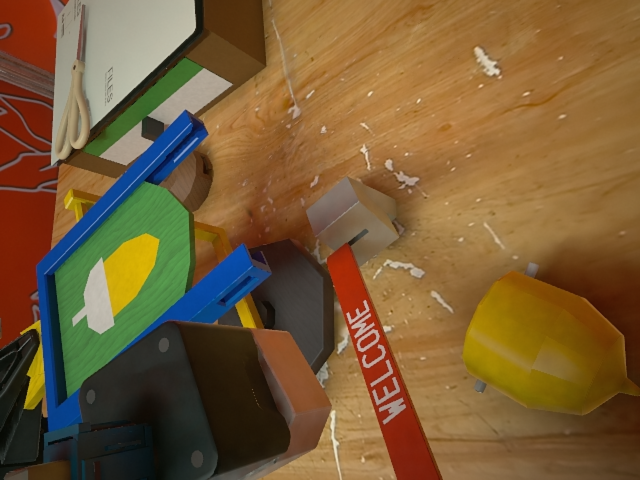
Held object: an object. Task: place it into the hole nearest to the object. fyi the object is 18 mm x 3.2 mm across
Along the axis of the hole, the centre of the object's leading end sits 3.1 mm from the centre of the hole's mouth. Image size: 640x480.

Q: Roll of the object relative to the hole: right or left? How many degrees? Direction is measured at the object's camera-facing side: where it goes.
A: 1.6° left
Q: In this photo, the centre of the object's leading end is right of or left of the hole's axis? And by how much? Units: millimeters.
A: 13.1 mm left
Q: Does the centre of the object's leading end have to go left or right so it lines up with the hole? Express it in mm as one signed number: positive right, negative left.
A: 13.1
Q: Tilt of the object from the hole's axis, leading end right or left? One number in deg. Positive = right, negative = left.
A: 1.3
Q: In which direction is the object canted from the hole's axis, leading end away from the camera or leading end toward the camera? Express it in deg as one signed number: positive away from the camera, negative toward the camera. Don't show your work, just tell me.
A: -0.2
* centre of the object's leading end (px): (337, 250)
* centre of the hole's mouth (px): (355, 239)
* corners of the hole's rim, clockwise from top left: (341, 246), (365, 228), (369, 231), (345, 249)
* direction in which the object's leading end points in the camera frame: [-0.22, -0.66, 0.72]
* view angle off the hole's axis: 45.5°
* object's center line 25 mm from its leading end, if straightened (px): (348, 279)
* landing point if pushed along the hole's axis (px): (335, 247)
